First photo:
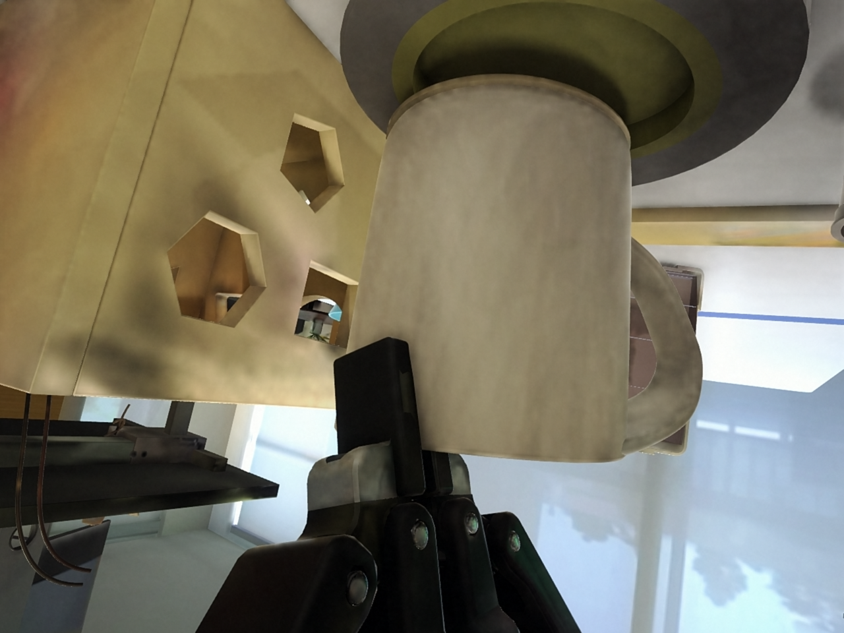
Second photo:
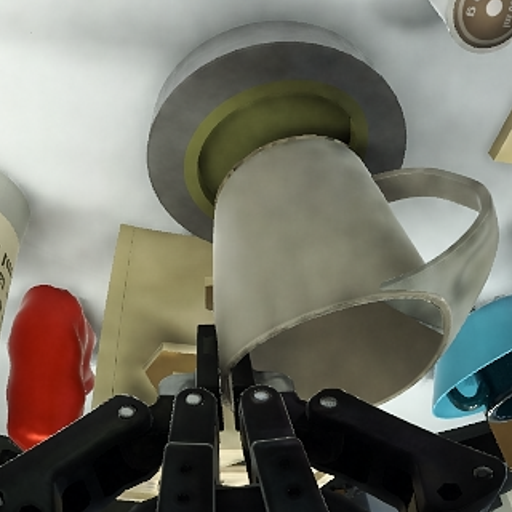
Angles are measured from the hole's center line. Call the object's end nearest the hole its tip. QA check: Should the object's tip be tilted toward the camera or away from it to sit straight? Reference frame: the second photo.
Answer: The tip should be tilted 4° toward the camera.

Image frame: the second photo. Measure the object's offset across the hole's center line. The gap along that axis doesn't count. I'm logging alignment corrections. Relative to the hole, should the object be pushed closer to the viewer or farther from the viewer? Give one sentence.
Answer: It should be pushed closer to the viewer.

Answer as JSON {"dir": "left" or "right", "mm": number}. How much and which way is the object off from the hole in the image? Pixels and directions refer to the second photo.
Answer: {"dir": "right", "mm": 2.0}

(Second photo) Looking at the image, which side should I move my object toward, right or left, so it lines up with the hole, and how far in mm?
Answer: Left, 2.0 mm

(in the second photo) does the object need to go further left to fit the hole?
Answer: yes
